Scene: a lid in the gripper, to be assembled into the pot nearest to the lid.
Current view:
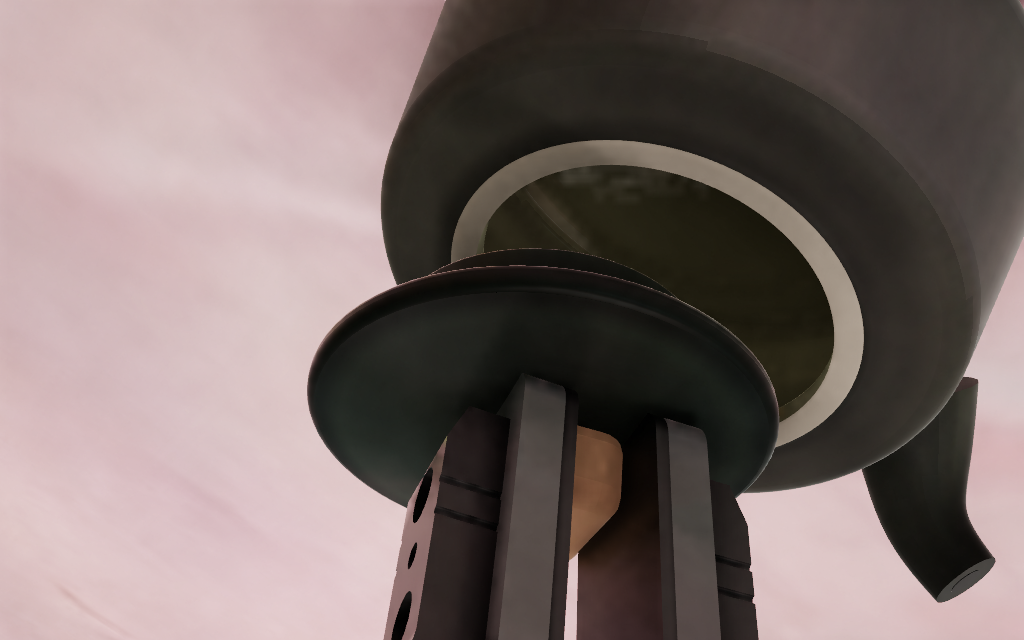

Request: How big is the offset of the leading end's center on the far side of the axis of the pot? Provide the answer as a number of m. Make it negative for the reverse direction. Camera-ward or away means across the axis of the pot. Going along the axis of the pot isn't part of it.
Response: 0.003
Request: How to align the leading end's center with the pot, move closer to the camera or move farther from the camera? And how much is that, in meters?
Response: 0.003 m closer
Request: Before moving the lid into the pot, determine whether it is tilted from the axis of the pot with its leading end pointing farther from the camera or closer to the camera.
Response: Closer
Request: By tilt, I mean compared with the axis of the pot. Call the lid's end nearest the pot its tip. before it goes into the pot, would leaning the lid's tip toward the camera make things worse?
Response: yes
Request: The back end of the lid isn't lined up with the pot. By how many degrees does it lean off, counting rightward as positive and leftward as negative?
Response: +16°
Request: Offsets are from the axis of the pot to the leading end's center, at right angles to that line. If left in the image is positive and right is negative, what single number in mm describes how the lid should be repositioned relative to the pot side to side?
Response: -10 mm
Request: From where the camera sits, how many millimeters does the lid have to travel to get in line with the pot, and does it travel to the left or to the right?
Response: 10 mm, to the right
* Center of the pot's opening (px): (645, 316)
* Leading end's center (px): (546, 350)
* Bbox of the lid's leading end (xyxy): [392, 246, 704, 434]
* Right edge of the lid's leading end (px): (696, 379)
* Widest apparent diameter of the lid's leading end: 313 px
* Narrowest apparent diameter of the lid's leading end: 186 px
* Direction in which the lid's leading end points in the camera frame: [0.09, -0.79, 0.61]
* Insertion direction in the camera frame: [0.34, -0.67, 0.66]
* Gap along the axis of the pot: 0.010 m
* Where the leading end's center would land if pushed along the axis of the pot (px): (569, 301)
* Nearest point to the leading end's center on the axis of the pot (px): (625, 366)
